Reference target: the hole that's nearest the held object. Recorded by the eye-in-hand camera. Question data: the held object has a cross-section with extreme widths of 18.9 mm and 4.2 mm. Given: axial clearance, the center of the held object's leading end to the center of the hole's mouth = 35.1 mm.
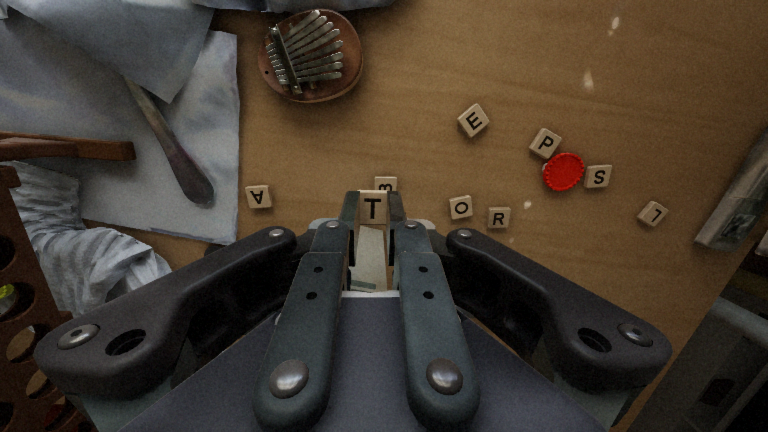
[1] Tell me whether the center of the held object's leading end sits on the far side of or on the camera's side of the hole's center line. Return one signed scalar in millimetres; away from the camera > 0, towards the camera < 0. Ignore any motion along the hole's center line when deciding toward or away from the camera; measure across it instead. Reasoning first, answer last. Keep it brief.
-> Leading end at [372, 224], hole at [358, 283]
Gap along the axis ≈ 35.1 mm
Pushed straight in, it lands at [359, 277]
Its miss has a component of 6.1 px away from the camera
Scale that way ≈ 0.98 px/mm
Offset = 6.1 / 0.98 = 6.2 mm
Final answer: +6.2
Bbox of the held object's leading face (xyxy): [355, 223, 389, 225]
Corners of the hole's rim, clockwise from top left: [341, 277], [375, 284], [375, 289], [340, 283]
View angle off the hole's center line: 56°
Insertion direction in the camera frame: [-0.24, 0.92, 0.32]
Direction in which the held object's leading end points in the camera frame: [-0.03, 0.96, 0.27]
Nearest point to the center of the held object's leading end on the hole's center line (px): [371, 228]
